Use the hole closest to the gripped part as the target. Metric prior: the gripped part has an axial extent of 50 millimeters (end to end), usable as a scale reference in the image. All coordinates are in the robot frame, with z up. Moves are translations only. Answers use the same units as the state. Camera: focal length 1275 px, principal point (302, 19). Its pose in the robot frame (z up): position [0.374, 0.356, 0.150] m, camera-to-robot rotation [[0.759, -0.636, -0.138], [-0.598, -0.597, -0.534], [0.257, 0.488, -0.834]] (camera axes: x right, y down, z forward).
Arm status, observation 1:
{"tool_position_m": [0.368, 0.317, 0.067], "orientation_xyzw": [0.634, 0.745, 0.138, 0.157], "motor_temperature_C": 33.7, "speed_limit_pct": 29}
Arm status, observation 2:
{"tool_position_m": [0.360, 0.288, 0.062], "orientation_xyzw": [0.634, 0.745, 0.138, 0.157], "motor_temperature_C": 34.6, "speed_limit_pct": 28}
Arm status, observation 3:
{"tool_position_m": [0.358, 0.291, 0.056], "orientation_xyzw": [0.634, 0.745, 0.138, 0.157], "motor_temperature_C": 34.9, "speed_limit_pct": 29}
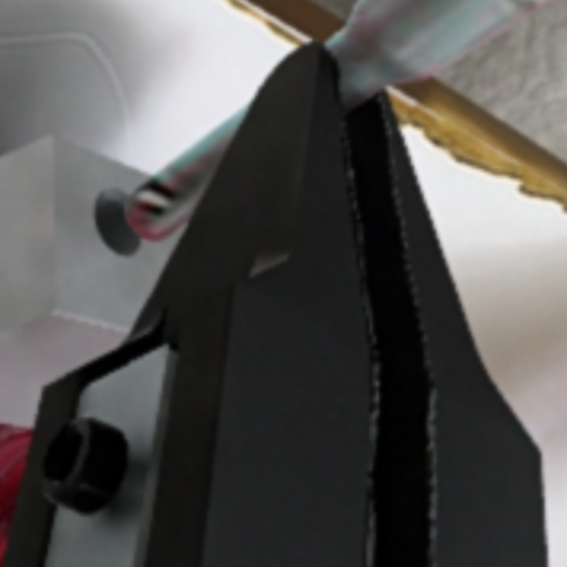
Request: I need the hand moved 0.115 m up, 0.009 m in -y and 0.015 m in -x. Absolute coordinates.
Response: [0.343, 0.282, 0.171]

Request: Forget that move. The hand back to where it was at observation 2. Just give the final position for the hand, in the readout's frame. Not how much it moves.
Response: [0.360, 0.288, 0.062]

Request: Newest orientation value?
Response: [0.634, 0.745, 0.138, 0.157]

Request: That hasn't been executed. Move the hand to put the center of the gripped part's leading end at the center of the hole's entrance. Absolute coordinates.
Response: [0.354, 0.289, 0.051]
